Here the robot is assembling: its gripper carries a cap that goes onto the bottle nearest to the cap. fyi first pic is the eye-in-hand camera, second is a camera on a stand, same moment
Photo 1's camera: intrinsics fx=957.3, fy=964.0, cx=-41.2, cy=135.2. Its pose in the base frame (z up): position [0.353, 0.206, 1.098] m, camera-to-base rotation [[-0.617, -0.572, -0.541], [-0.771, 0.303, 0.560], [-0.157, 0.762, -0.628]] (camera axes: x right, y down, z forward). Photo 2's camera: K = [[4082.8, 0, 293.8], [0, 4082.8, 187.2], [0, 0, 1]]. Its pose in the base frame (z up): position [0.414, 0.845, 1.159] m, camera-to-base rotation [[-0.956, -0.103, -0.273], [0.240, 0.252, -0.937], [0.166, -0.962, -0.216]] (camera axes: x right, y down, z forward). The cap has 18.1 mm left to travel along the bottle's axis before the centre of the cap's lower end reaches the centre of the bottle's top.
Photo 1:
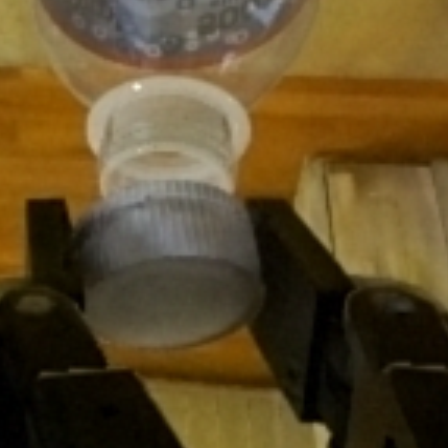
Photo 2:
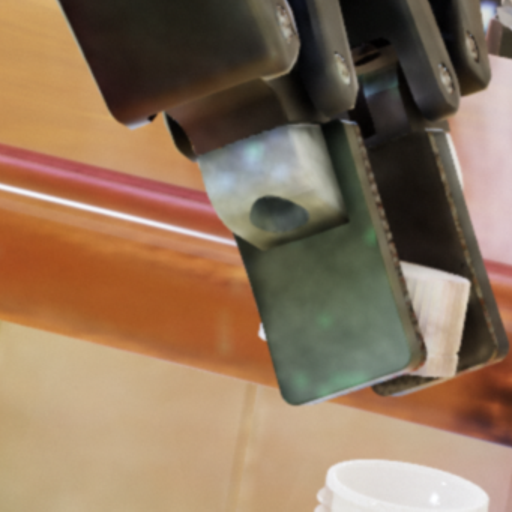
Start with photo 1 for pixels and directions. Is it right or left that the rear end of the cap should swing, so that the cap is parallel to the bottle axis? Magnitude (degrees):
9 degrees left
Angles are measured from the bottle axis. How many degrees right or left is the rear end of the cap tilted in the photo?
9° right.
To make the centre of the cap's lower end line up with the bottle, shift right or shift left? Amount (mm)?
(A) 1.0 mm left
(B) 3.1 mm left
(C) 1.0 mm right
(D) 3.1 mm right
C
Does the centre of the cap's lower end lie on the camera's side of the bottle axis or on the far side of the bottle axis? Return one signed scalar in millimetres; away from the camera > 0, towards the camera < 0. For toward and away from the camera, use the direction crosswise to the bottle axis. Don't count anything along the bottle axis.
-11.3
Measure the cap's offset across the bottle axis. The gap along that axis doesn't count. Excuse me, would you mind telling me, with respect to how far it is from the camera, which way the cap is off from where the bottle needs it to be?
Too near the camera
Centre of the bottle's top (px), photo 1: (165, 189)
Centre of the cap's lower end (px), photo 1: (158, 233)
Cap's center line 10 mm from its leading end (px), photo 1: (167, 283)
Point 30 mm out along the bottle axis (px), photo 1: (162, 329)
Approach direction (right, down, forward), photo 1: [0.16, -0.76, 0.63]
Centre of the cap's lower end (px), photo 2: (356, 356)
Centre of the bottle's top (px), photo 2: (408, 485)
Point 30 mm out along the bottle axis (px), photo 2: (443, 295)
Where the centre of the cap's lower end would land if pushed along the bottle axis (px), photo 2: (336, 469)
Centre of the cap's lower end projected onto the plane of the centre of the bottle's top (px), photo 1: (161, 151)
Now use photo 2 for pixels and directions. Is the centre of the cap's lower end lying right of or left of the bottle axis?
Left
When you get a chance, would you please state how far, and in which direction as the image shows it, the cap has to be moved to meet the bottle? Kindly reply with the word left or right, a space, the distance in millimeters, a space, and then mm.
right 11.2 mm
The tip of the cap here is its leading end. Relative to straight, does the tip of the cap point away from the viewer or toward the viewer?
toward
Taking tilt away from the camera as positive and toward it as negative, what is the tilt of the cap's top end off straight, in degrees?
+9°
